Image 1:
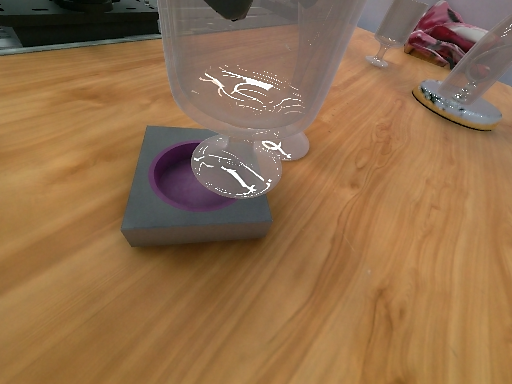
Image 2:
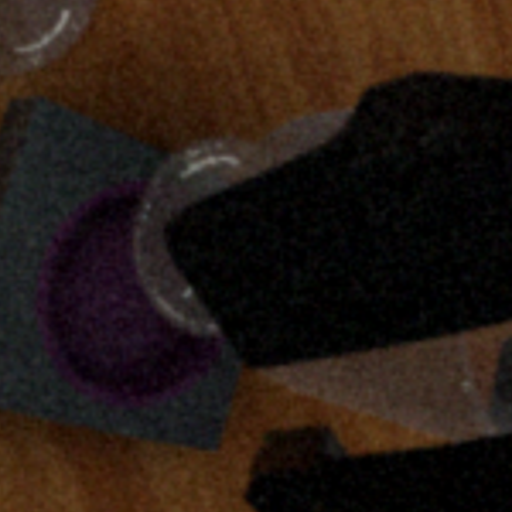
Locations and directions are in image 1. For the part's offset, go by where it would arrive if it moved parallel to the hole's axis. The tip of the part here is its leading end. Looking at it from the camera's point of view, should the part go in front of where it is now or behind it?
behind

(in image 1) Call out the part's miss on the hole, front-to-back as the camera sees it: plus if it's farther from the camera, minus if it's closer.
-6.3 mm

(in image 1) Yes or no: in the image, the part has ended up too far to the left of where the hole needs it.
No

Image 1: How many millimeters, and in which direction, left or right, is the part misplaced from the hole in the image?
23.0 mm, right

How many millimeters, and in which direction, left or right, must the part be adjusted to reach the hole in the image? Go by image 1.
23.0 mm, left
